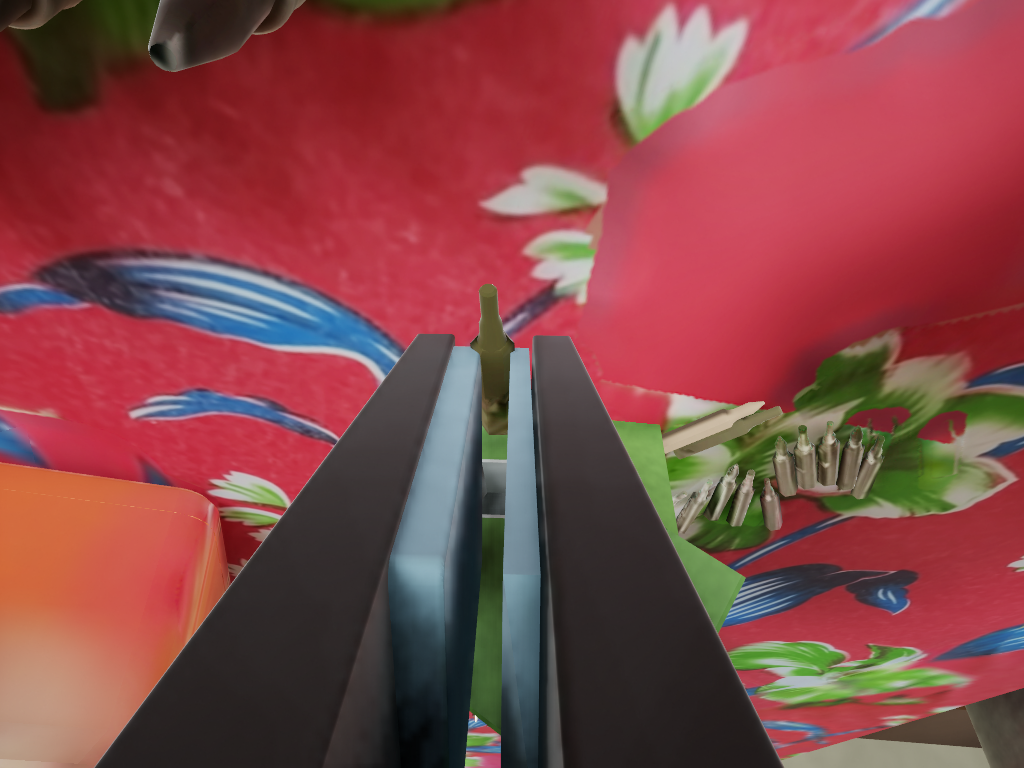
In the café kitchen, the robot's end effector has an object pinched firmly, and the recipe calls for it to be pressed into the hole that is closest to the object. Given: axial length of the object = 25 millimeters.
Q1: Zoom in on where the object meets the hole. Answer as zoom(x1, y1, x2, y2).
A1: zoom(340, 240, 680, 580)
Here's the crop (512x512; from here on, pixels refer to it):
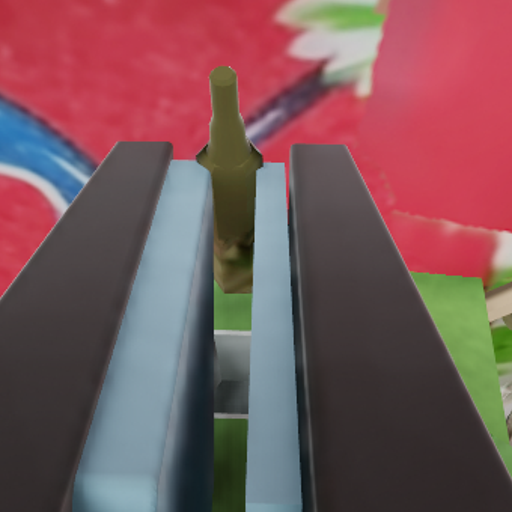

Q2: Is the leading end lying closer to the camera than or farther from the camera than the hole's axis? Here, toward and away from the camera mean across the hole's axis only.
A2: Farther

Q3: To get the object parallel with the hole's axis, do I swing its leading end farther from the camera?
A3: Yes

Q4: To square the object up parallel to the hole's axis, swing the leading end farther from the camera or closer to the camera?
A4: Farther

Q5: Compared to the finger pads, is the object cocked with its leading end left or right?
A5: Right

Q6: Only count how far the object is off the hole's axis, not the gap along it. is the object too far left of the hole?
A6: no

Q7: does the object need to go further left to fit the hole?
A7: yes

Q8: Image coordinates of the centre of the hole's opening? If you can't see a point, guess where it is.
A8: (240, 373)

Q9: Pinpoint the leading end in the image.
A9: (239, 277)

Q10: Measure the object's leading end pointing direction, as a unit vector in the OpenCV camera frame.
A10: [0.02, 0.57, 0.82]

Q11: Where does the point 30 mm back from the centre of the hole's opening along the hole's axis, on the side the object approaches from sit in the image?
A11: (223, 239)

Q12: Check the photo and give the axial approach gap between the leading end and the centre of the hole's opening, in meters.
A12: 0.0149

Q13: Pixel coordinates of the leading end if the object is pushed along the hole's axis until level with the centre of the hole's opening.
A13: (245, 337)

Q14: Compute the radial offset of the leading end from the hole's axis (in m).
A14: 0.0038

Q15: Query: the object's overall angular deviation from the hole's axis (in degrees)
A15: 8
